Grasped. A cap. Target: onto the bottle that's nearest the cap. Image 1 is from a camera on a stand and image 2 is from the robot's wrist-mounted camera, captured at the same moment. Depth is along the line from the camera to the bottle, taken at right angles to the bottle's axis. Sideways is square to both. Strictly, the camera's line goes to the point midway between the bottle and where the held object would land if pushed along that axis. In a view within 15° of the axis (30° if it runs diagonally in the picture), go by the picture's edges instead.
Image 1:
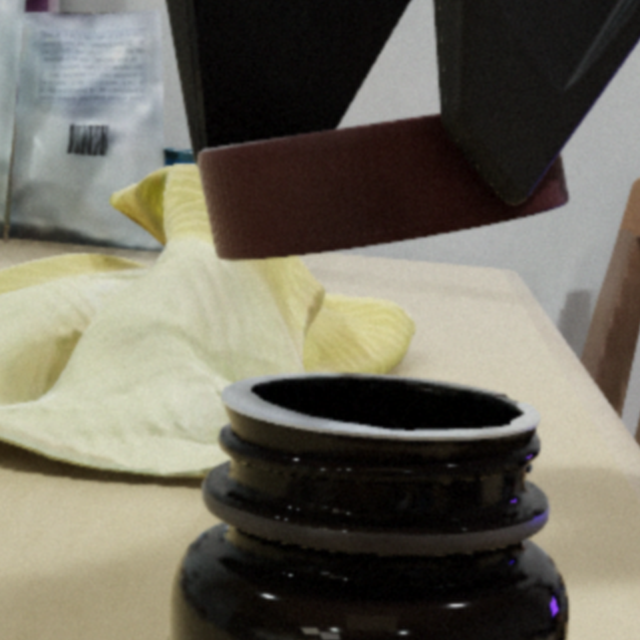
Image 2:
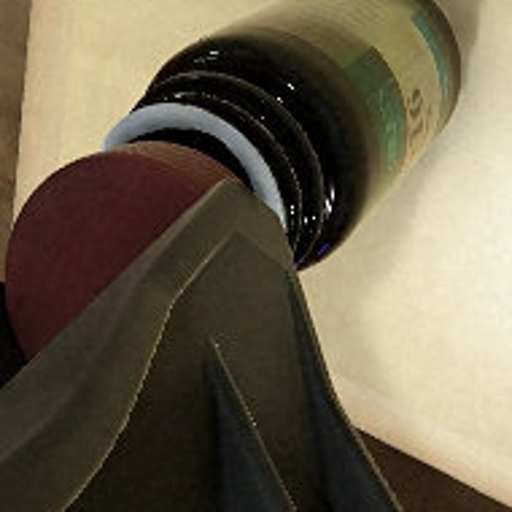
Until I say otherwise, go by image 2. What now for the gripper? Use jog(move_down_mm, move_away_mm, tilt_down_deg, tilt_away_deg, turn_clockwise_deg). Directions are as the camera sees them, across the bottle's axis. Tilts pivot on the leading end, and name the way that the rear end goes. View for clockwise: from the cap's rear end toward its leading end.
jog(-5.9, 3.3, 8, 12, 0)
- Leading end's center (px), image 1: [395, 228]
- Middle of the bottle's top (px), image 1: [384, 399]
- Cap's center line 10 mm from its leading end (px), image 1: [378, 138]
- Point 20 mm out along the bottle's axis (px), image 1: [393, 221]
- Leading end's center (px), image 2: [159, 279]
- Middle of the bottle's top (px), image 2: [183, 209]
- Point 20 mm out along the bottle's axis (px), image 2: [117, 262]
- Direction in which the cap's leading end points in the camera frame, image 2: [0.45, -0.16, 0.88]
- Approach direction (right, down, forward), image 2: [0.50, -0.38, 0.78]
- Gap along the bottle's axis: 18.8 mm
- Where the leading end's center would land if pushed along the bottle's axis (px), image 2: [218, 227]
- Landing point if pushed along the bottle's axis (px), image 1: [387, 389]
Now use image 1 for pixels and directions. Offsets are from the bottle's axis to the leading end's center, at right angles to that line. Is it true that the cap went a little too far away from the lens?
Yes
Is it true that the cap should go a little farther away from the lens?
No
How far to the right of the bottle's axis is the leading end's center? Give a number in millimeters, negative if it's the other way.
0.3
